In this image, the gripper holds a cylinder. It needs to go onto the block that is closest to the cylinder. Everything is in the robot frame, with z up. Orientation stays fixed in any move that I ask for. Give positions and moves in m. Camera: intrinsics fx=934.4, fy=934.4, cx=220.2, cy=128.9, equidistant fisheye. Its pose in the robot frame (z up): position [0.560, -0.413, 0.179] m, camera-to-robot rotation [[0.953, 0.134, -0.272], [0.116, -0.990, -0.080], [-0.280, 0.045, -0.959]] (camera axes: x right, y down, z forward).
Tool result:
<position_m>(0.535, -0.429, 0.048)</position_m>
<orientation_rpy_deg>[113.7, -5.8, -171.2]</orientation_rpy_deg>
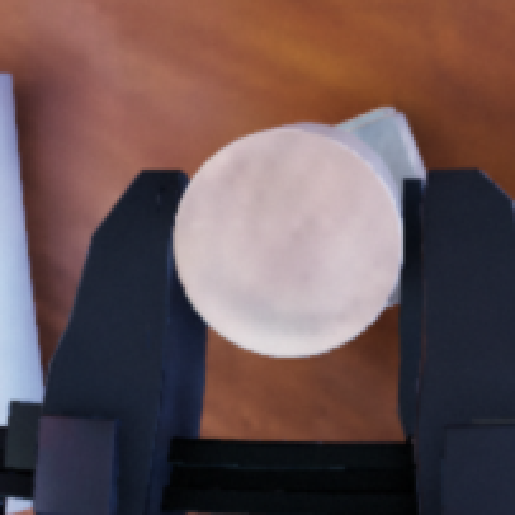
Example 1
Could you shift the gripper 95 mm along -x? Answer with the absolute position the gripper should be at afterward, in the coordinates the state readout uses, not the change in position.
(0.440, -0.429, 0.048)
